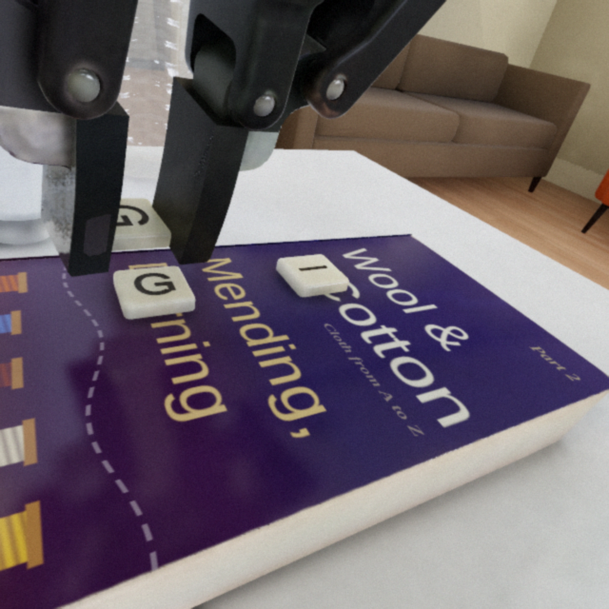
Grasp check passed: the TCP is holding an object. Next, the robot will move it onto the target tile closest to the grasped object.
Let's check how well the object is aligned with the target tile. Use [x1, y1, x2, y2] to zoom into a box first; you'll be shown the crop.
[0, 110, 250, 360]
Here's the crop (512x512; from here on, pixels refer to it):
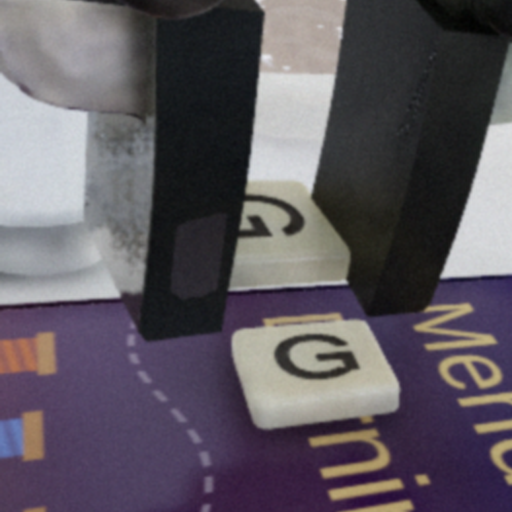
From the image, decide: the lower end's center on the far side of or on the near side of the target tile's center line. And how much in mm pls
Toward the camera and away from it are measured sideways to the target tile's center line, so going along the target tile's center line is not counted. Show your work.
Lower end at (253, 244), target tile at (315, 356)
Gap along the axis ≈ 15.2 mm
Pushed straight on, it lands at (257, 344)
Its miss has a component of 12.1 px to the far side
Scale that way ≈ 3.87 px/mm
Offset = 12.1 / 3.87 = 3.1 mm
Answer: 3.1 mm to the far side
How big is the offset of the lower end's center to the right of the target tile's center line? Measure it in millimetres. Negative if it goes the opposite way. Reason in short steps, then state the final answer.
Lower end at (253, 244), target tile at (315, 356)
Gap along the axis ≈ 15.2 mm
Pushed straight on, it lands at (257, 344)
Its miss has a component of 57.5 px left
Scale that way ≈ 7.66 px/mm
Offset = 57.5 / 7.66 = 7.5 mm
Answer: -7.5
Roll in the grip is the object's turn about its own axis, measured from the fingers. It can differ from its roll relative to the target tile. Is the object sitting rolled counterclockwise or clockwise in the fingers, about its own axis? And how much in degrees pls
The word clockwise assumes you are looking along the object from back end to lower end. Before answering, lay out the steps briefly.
Across its lower end, its midline runs from (173, 247) to (325, 241)
Square in the fingers, that would run from (174, 249) to (324, 240)
So it's rolled about 2° clockwise
Answer: 2 degrees clockwise
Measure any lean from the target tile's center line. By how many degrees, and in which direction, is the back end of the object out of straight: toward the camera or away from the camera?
5°, toward the camera
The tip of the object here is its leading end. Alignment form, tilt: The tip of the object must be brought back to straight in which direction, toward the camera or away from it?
The tip must be brought back 5° toward the camera.
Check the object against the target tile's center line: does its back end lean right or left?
Right
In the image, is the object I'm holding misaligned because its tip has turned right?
No
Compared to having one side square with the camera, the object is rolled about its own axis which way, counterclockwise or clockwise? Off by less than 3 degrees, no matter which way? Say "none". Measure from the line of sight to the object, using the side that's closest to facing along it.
Counterclockwise
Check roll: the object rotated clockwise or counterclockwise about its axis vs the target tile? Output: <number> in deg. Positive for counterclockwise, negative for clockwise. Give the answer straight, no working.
+8
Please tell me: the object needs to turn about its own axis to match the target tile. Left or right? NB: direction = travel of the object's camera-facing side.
Left
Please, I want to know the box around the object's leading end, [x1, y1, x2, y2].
[152, 205, 352, 292]
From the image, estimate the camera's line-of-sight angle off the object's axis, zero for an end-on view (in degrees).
59
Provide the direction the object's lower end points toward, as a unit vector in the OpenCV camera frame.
[-0.31, 0.76, 0.57]
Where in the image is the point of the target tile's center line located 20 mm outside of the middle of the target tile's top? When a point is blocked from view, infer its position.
(315, 223)
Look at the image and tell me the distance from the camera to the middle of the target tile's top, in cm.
13.3 cm
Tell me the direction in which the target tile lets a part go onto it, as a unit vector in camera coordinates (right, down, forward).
[-0.19, 0.82, 0.55]
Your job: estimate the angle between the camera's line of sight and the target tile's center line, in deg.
57
